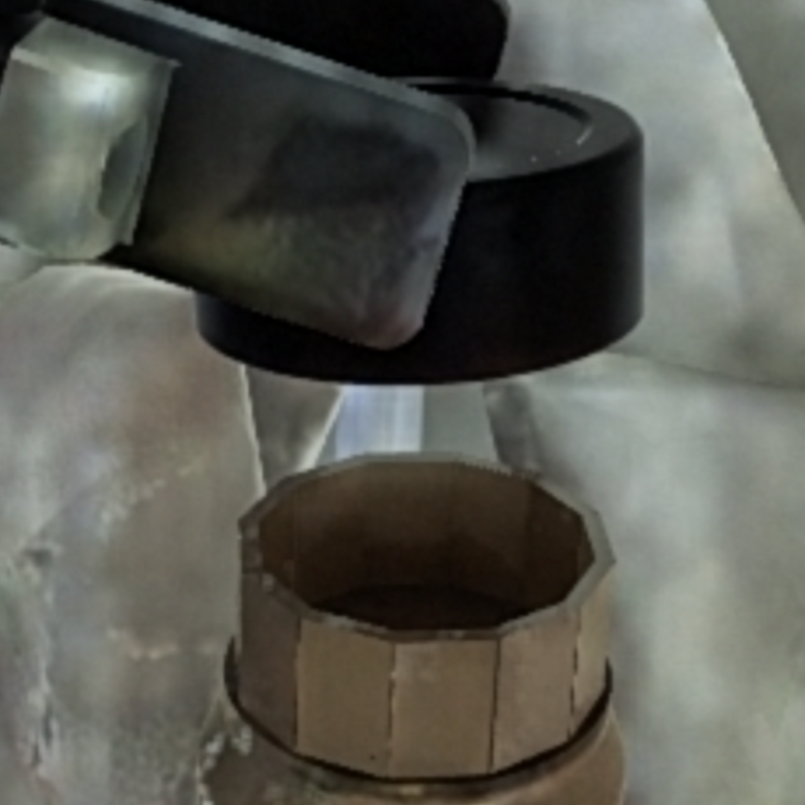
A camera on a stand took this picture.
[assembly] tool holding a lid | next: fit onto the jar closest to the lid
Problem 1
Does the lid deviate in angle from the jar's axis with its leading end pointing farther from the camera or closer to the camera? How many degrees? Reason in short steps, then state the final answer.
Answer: Leading end at x=421, y=309
10 mm back along its center line: x=418, y=212
If it were straight, that would be at x=427, y=216
The difference has a component of 5.1 px farther from the camera
At about 4.08 px/mm, that's 5.1 / 4.08 = 1.2 mm
Its top leans asin(1.2 / 10) = 7° that way, so its leading end points closer to the camera
Answer: Closer, 7 deg
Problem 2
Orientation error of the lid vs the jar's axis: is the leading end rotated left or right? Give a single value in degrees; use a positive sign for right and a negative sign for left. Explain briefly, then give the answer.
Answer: Leading end at x=421, y=309
10 mm back along its center line: x=418, y=212
If it were straight, that would be at x=427, y=216
The difference has a component of 9.2 px left
At about 10.32 px/mm, that's 9.2 / 10.32 = 0.9 mm
Its top leans asin(0.9 / 10) = 5° that way, so its leading end points right
Answer: 5
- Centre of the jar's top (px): x=427, y=538
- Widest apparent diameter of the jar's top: 374 px
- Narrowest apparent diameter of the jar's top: 192 px
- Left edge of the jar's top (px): x=235, y=529
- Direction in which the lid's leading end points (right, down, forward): [0.00, 0.96, 0.29]
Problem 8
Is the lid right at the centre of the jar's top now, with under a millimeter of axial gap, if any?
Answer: No
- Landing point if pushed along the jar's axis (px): x=407, y=540
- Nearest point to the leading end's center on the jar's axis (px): x=441, y=308
